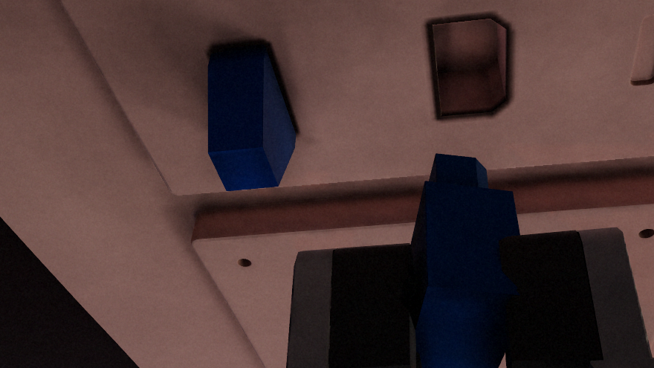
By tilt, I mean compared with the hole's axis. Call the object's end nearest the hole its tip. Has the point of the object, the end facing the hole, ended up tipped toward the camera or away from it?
Away from it
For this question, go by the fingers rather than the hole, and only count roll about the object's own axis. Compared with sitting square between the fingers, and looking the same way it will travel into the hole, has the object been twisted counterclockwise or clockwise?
clockwise
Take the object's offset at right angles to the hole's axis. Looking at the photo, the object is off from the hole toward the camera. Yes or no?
No
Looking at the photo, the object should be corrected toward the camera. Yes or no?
Yes
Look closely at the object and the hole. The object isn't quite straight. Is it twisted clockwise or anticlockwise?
clockwise
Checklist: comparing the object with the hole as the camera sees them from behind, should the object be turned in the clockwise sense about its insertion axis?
No
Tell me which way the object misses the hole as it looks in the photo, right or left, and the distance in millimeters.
Left, 5.1 millimeters
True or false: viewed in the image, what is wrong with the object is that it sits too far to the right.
False
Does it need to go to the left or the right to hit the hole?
right
